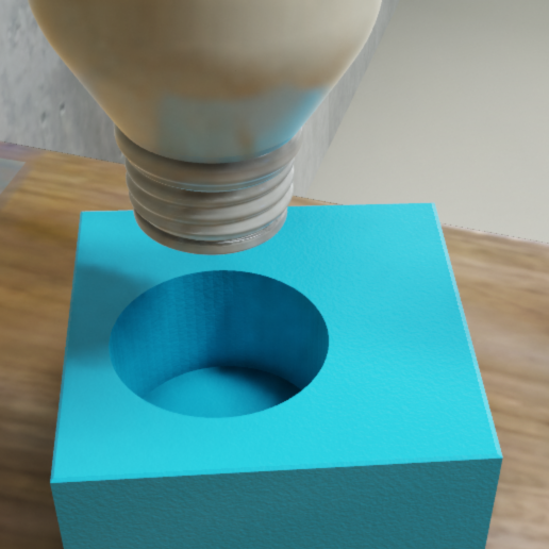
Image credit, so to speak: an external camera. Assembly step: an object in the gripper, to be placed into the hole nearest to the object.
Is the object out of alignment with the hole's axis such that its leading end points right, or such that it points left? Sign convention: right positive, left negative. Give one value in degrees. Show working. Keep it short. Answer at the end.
Leading end at [211, 211]
30 mm back along its center line: [208, 87]
If it were straight, that would be at [205, 89]
The difference has a component of 4.0 px right
At about 5.04 px/mm, that's 4.0 / 5.04 = 0.8 mm
Its tail end leans asin(0.8 / 30) = 2° that way, so its leading end points left
So: -2
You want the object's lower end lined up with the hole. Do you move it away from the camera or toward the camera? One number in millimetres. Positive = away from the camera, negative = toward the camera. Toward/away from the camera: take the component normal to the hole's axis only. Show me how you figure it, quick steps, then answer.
Leading end at [211, 211], hole at [220, 339]
Gap along the axis ≈ 33.5 mm
Pushed straight in, it lands at [216, 325]
Its miss has a component of 13.3 px away from the camera
Scale that way ≈ 2.84 px/mm
Offset = 13.3 / 2.84 = 4.7 mm
So: -4.7
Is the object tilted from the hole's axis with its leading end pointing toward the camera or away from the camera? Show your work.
If it were straight, the object would be seen about 54° from end-on
It's seen about 55° from end-on
Its tail end leans 55 - 54 = 1° away from the camera, so its leading end points toward the camera
So: toward
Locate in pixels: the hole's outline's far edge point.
[216, 270]
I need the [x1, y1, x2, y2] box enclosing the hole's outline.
[109, 270, 329, 417]
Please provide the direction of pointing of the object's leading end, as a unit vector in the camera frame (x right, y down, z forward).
[-0.08, 0.76, 0.65]
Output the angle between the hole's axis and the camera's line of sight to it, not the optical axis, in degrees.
48
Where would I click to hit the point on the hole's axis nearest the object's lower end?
[214, 224]
